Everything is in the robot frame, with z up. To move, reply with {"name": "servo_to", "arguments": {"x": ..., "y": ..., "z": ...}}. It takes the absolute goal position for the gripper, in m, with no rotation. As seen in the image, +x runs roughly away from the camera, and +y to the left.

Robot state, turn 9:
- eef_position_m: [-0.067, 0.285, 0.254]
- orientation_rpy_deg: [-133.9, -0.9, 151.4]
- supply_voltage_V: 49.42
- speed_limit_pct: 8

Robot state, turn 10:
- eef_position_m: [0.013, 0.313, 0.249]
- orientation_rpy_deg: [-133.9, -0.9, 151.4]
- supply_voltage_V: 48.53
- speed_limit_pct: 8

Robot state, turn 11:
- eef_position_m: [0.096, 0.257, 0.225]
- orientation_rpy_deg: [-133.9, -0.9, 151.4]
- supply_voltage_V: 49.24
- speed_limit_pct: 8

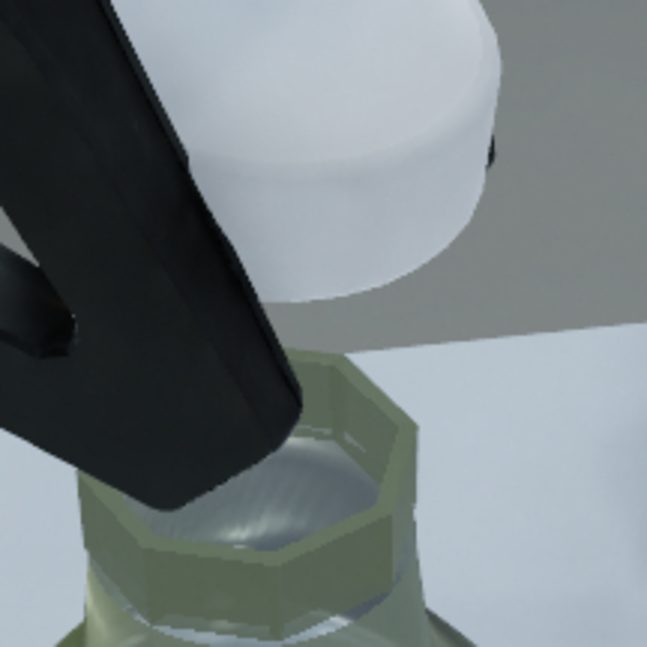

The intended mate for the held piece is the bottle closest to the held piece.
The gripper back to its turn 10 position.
{"name": "servo_to", "arguments": {"x": 0.013, "y": 0.313, "z": 0.249}}

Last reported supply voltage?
49.24 V

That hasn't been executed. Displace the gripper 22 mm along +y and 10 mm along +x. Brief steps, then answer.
Now at [0.096, 0.257, 0.225]
Move by [0.010, 0.022, 0.000]
x: 0.096 + 0.010 = 0.106
y: 0.257 + 0.022 = 0.279
z: 0.225 + 0.000 = 0.225
So: {"name": "servo_to", "arguments": {"x": 0.106, "y": 0.279, "z": 0.225}}
